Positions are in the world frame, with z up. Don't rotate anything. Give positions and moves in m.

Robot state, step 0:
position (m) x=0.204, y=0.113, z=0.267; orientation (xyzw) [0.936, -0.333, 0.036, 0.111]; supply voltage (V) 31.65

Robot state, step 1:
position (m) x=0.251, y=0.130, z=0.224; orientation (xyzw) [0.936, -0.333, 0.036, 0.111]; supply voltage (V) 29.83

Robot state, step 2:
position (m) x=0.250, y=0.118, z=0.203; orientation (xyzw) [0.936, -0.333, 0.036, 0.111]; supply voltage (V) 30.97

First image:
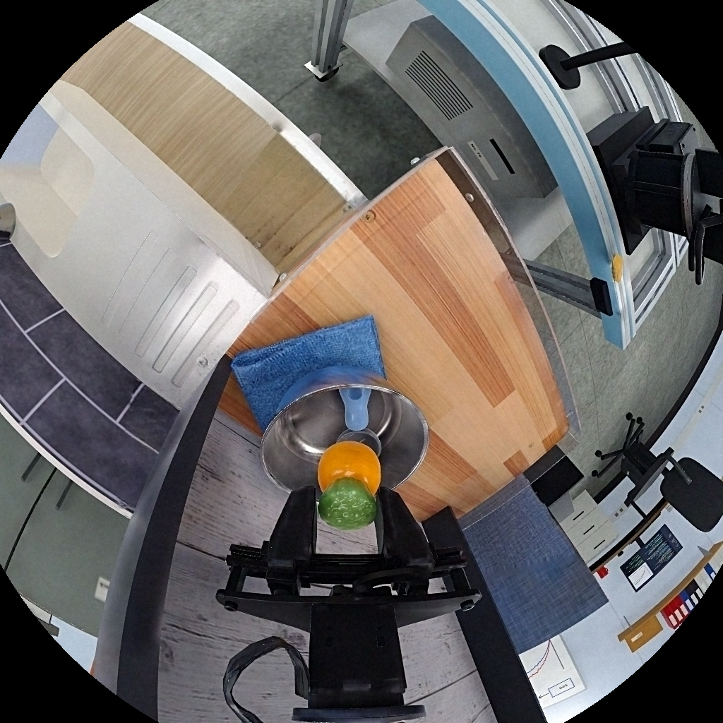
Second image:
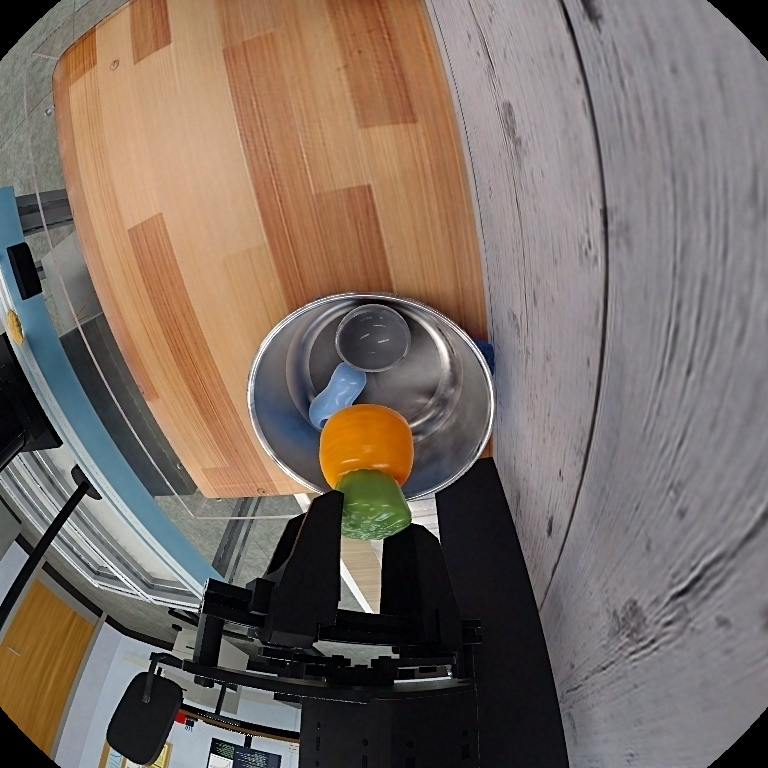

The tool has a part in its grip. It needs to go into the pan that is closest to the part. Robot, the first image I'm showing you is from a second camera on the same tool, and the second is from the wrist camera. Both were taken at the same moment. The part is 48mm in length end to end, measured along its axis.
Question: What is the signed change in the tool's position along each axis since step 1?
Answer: x=-0.001, y=-0.012, z=-0.021
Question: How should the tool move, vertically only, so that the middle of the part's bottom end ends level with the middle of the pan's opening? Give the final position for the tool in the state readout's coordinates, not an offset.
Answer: x=0.250, y=0.118, z=0.197
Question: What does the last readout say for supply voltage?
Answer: 30.97 V
